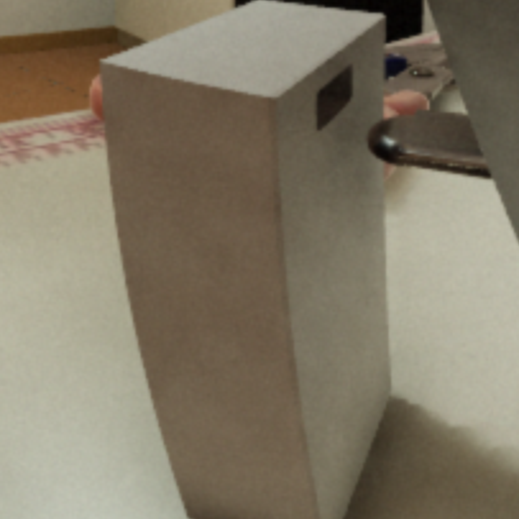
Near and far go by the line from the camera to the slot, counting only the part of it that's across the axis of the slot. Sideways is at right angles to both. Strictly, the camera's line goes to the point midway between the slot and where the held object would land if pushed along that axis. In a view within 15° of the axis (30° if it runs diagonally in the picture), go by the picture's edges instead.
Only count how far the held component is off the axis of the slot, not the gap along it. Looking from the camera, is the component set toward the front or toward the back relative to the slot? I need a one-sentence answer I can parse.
It is set toward the back.
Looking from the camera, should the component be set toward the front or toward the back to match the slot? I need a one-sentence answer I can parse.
It should be set toward the front.
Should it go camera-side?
Yes.
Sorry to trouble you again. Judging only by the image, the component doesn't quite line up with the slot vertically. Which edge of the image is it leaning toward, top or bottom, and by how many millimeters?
Bottom, 3 mm
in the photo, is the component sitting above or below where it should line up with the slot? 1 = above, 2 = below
2
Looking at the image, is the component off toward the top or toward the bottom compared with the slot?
It's off toward the bottom of the image.
